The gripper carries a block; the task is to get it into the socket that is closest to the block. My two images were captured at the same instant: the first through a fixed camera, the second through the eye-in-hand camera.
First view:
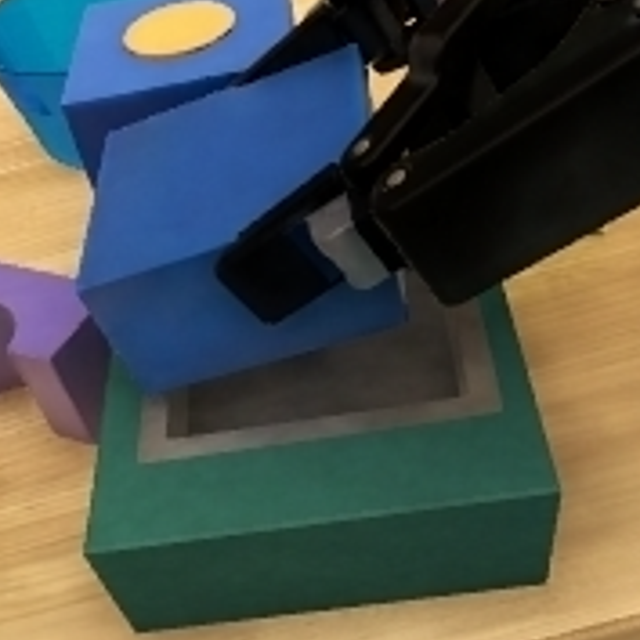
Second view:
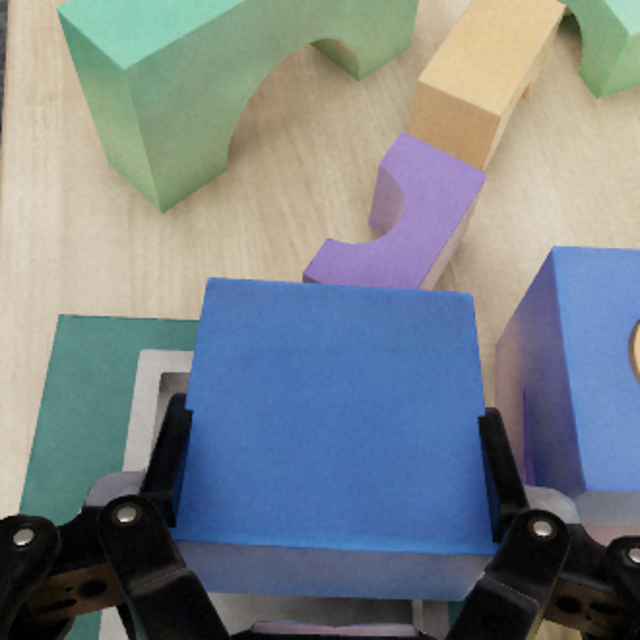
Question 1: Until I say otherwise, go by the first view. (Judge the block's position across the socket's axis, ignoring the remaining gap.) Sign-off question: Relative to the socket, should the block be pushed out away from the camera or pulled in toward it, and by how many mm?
In toward the camera, 14.1 mm
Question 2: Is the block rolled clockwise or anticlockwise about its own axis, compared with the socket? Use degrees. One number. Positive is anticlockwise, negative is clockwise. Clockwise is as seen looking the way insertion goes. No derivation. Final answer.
-1
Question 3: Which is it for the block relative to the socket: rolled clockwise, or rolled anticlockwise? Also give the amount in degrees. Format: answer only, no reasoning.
Clockwise, 1 deg
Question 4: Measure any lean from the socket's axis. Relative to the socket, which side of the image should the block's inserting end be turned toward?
Left
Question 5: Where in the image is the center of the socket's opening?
x=308, y=320
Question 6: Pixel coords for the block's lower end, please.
x=272, y=277
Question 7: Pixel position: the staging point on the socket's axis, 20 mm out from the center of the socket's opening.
x=297, y=259
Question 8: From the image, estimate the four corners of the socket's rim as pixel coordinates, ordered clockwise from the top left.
x=177, y=259, x=432, y=217, x=472, y=396, x=163, y=440
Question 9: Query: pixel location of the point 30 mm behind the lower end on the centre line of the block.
x=232, y=184
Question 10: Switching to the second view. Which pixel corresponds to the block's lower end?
x=330, y=466
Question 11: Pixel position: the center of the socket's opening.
x=283, y=502
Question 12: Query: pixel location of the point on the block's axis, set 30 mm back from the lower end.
x=336, y=413
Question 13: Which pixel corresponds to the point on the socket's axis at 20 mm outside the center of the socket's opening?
x=283, y=483
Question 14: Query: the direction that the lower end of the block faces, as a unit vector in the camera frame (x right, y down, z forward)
[-0.08, 0.57, 0.82]
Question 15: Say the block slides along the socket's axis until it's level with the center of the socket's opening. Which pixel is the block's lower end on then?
x=329, y=473
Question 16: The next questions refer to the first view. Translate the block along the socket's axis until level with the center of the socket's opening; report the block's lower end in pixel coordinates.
x=276, y=296
